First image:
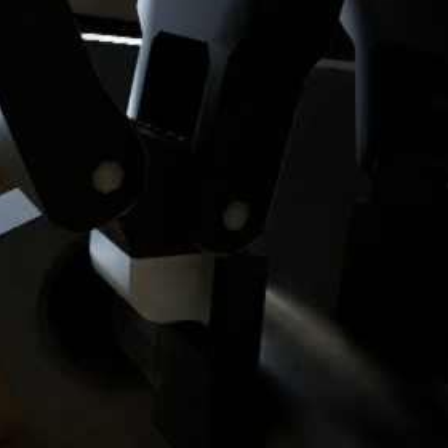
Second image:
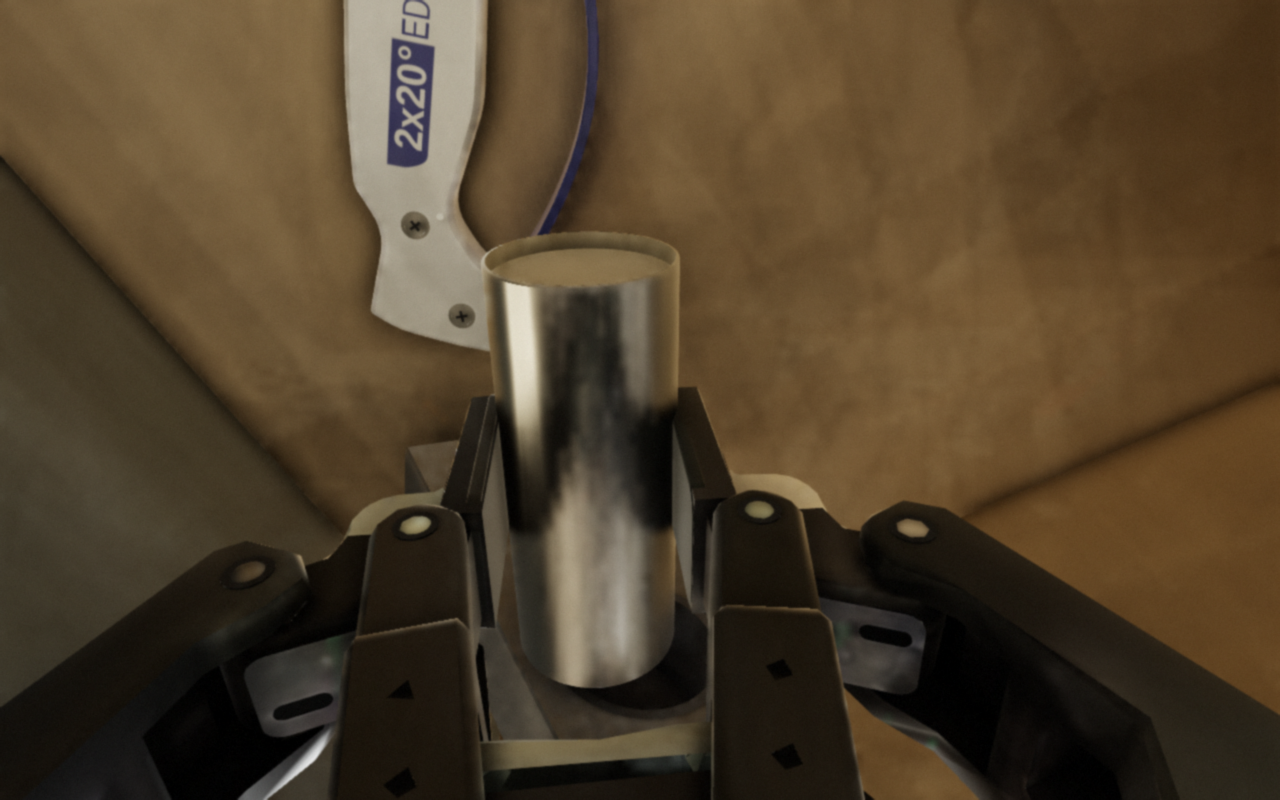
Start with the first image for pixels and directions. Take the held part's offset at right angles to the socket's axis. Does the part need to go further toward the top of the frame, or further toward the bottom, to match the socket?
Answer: Further toward the bottom
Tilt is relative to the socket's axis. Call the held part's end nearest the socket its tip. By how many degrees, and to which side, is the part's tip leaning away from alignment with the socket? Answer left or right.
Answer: 9 degrees, left
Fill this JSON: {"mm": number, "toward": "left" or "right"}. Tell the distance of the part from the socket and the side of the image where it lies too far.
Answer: {"mm": 10, "toward": "right"}
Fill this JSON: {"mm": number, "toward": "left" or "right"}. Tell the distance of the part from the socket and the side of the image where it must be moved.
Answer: {"mm": 10, "toward": "left"}
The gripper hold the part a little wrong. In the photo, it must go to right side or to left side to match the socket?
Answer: Left side
